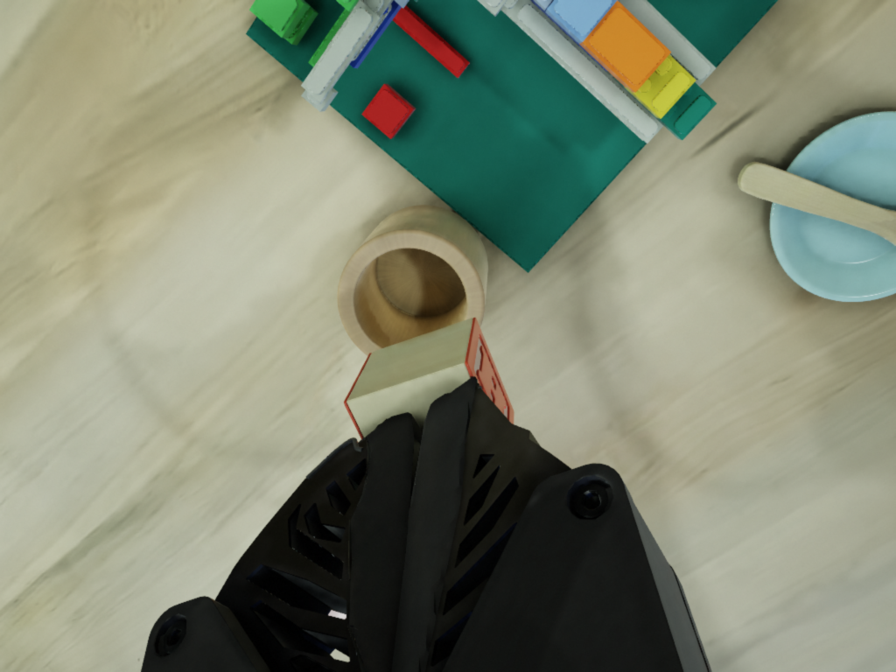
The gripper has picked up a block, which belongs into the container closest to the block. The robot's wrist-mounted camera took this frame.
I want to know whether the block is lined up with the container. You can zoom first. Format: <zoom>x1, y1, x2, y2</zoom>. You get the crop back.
<zoom>290, 180, 630, 520</zoom>
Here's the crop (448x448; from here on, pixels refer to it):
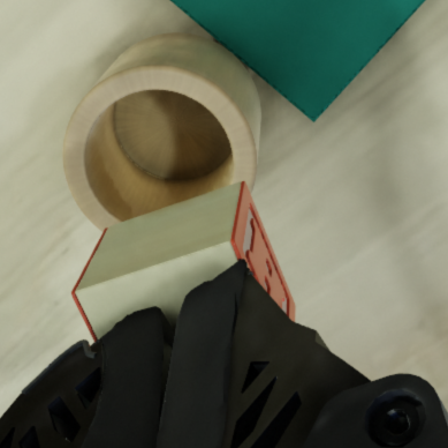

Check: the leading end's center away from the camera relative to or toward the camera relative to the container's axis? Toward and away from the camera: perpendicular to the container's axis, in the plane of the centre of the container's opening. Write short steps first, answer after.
Leading end at [201, 266], container at [158, 163]
Gap along the axis ≈ 86.8 mm
Pushed straight in, it lands at [225, 144]
Its miss has a component of 38.7 px toward the camera
Scale that way ≈ 3.24 px/mm
Offset = 38.7 / 3.24 = 11.9 mm
=> toward

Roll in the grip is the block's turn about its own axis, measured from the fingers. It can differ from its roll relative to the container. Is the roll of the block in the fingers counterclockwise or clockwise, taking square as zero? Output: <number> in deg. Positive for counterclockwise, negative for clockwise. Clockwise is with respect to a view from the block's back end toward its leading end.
-4

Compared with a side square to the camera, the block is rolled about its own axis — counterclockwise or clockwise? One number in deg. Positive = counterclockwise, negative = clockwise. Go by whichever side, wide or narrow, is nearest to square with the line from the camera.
35

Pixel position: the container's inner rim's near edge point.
[179, 93]

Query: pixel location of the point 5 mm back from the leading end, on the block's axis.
[198, 277]

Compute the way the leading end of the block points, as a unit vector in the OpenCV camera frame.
[0.10, -0.37, 0.92]

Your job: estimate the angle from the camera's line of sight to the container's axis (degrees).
19 degrees

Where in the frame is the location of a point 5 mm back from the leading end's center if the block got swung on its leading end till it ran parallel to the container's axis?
[198, 277]
